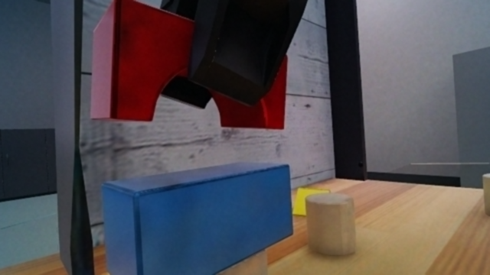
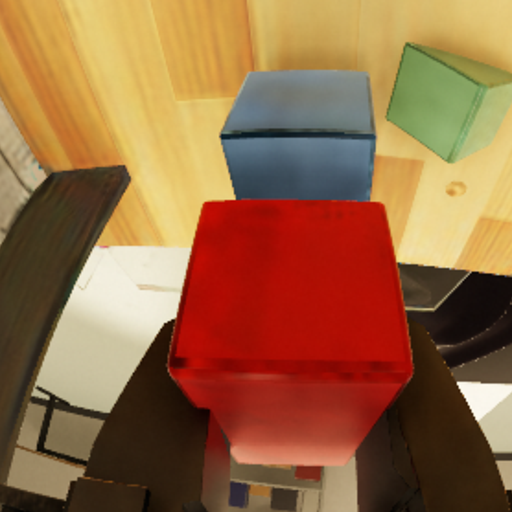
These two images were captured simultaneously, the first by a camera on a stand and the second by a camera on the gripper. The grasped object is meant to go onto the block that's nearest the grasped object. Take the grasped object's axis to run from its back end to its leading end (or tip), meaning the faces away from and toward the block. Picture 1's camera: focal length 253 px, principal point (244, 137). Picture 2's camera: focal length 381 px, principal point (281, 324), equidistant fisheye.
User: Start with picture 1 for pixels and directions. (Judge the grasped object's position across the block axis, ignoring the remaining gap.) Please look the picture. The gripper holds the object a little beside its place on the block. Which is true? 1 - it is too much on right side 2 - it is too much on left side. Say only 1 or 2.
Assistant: 2

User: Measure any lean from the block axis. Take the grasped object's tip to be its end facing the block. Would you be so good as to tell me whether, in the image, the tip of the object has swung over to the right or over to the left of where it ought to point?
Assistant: It has swung 6° over to the left.

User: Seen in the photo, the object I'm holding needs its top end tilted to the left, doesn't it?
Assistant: Yes

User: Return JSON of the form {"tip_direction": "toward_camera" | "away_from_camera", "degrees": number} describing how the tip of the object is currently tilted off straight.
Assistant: {"tip_direction": "away_from_camera", "degrees": 3}

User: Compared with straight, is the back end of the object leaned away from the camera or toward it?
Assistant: Toward the camera

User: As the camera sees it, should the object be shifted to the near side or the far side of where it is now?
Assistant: the far side

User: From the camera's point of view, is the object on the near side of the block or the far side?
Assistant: The near side.
